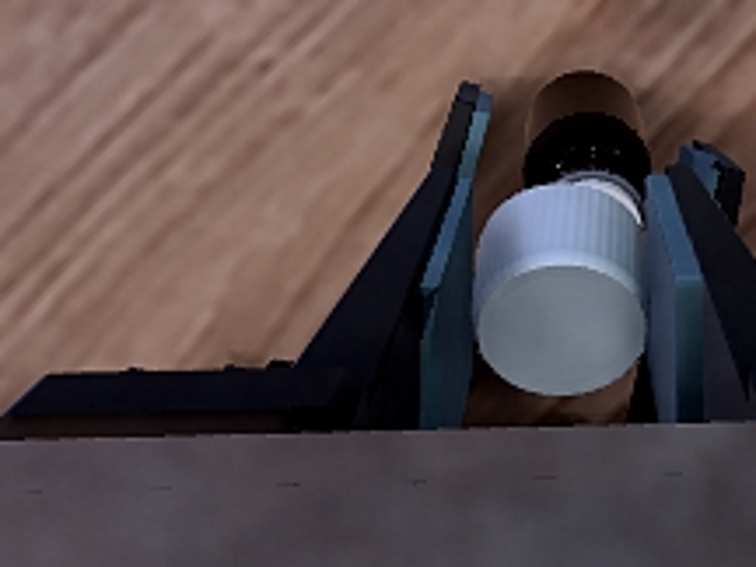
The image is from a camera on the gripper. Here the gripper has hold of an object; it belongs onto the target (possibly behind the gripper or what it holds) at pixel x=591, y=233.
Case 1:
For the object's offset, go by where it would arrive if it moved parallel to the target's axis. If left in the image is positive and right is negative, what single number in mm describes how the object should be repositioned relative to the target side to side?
-5.0 mm
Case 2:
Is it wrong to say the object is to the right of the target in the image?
Yes
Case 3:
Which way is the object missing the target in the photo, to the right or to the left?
It's missing it to the left.
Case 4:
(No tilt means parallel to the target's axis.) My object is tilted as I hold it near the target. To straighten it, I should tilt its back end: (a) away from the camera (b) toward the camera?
b
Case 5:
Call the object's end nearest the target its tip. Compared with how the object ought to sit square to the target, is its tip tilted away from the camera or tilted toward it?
Toward it
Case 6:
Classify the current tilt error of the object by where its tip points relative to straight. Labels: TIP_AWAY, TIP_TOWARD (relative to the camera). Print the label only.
TIP_TOWARD
